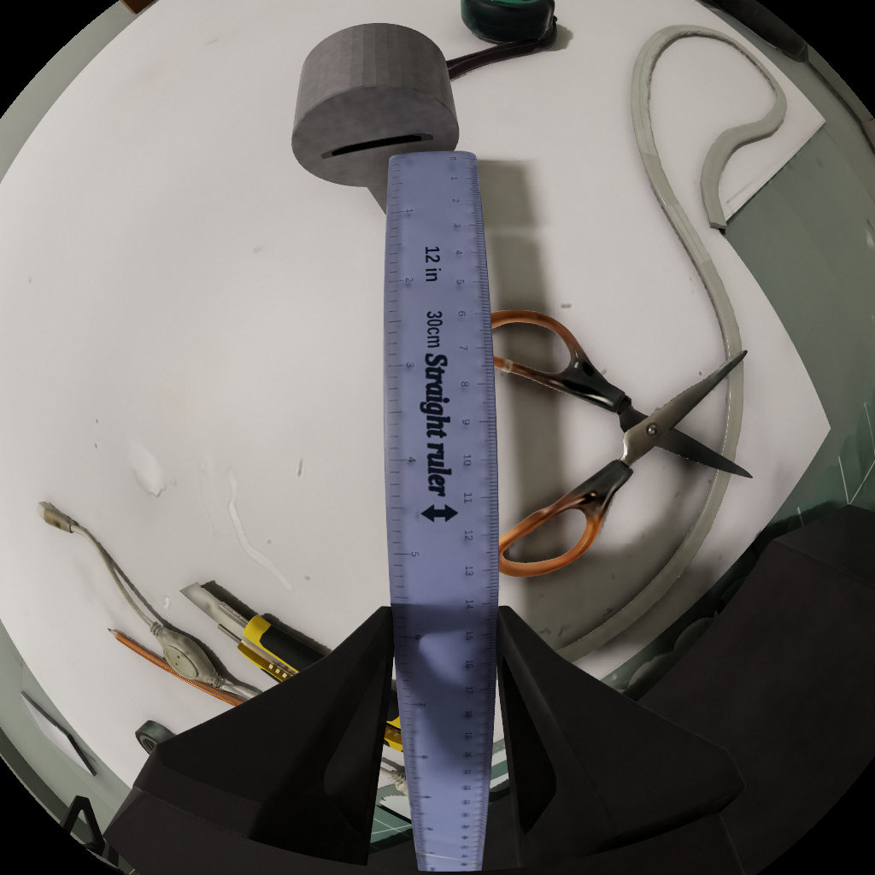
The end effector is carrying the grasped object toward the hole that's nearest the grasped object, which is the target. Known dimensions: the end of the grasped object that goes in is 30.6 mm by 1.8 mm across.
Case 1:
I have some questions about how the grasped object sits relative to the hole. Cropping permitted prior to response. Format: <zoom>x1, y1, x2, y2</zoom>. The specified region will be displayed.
<zoom>280, 80, 660, 460</zoom>
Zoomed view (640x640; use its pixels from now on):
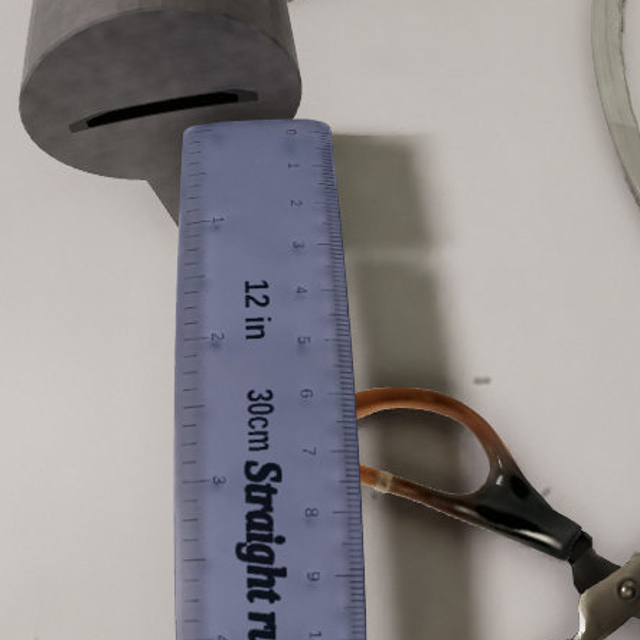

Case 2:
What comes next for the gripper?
Tilt the grasped object's rear end 4 degrees to the right and 6 degrees further from the camera, pivoting on its leading end. Move the grasped object 20 mm to the left and 2 mm nearer to the camera. Then push it straight in.
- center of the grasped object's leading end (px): (256, 121)
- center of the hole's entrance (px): (160, 107)
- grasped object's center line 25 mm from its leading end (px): (258, 206)
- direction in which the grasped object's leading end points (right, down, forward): [-0.03, -1.00, 0.04]
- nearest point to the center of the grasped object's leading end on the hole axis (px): (161, 125)
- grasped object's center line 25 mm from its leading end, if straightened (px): (267, 214)
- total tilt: 8 degrees
